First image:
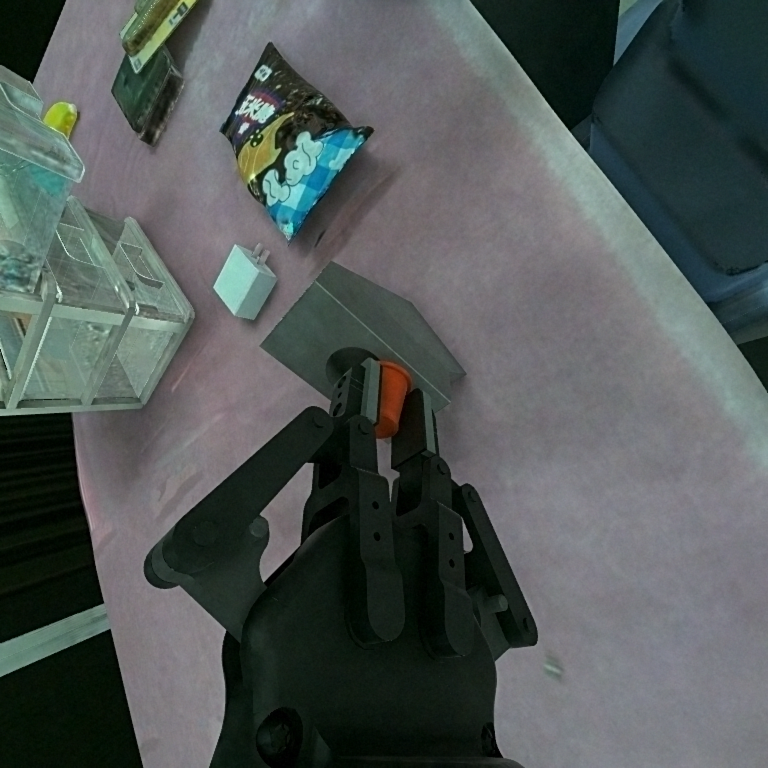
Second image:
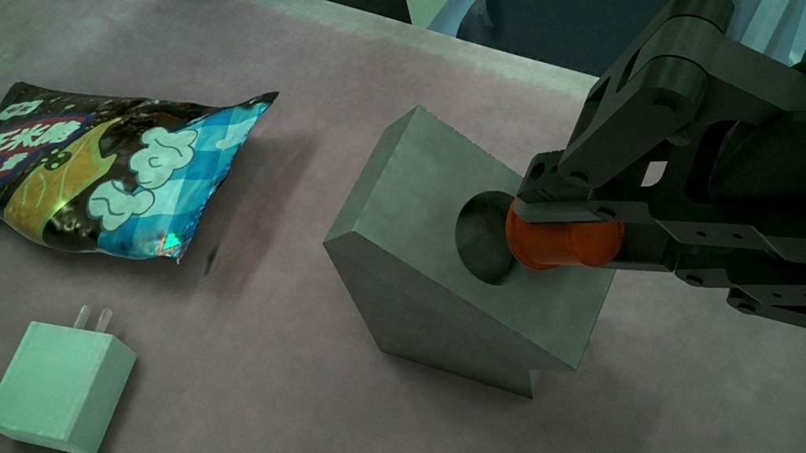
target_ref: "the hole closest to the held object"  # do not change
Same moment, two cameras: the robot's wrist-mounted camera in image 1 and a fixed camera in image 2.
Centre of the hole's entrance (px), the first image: (355, 373)
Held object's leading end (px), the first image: (382, 380)
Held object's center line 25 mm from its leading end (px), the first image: (376, 420)
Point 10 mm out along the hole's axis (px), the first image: (351, 384)
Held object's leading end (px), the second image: (542, 225)
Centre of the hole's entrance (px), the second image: (497, 237)
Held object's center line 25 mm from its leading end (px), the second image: (590, 232)
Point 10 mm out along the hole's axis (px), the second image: (513, 233)
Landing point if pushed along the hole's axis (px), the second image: (533, 227)
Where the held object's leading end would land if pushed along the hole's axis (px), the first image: (383, 375)
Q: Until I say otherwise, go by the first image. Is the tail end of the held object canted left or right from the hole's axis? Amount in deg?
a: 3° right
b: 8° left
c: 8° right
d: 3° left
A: a
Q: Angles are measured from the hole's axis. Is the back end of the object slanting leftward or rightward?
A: It slants rightward.
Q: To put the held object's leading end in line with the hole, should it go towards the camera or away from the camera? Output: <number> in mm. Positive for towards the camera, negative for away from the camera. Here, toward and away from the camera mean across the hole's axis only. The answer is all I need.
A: -3.9
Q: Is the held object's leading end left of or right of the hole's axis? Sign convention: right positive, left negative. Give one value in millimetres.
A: 14.8
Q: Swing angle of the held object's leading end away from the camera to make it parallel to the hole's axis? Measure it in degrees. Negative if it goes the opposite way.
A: 13
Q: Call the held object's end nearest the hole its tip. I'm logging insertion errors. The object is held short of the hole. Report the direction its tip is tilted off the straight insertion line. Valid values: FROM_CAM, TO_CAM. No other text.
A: TO_CAM
